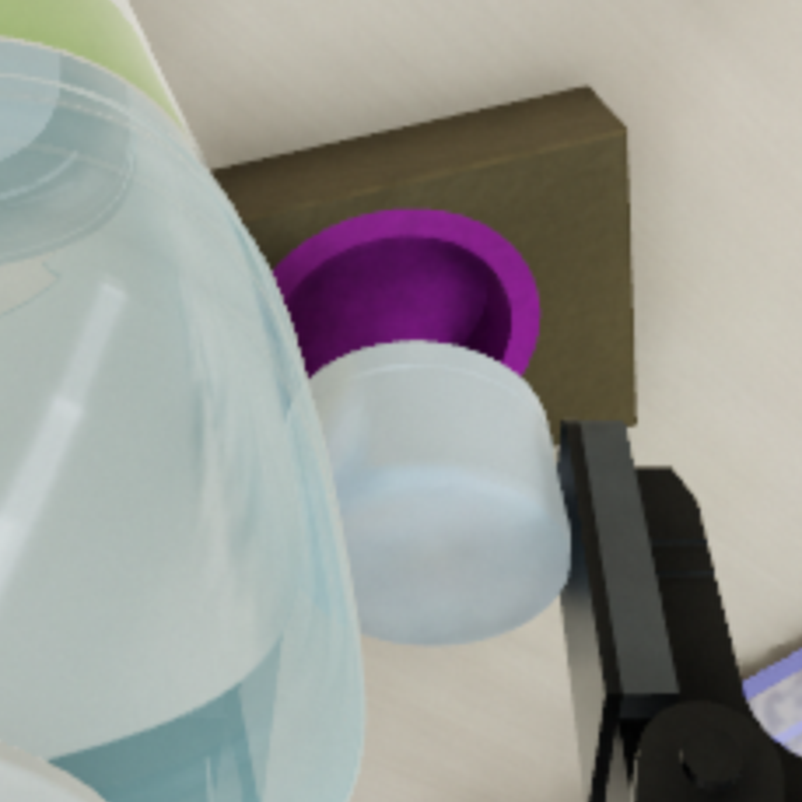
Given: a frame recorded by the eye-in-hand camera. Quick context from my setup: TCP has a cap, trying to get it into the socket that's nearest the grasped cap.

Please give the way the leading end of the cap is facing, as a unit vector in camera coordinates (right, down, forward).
[0.02, -0.65, 0.76]

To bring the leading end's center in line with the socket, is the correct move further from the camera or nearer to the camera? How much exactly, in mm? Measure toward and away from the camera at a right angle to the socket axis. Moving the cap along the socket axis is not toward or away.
Further, 7 mm

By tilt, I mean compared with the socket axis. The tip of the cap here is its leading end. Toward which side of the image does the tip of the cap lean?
Right

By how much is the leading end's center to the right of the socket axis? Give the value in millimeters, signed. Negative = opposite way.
-2

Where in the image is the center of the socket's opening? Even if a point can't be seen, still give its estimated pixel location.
(393, 341)

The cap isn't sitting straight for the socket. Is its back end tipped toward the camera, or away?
Away

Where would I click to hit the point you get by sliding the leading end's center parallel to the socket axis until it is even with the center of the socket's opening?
(368, 311)

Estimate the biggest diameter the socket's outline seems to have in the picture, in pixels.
246 px

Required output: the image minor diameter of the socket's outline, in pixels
194 px

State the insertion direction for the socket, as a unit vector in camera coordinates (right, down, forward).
[-0.22, -0.53, 0.82]

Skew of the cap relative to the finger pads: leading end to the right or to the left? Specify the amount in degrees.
0°

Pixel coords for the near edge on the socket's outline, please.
(355, 243)

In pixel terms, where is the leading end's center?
(416, 436)

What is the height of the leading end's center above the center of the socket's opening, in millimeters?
29 mm
